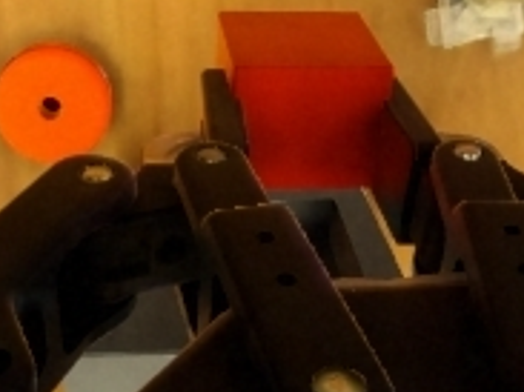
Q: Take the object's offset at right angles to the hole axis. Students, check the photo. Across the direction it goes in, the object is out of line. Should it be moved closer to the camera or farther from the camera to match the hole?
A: Farther

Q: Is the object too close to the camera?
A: Yes.
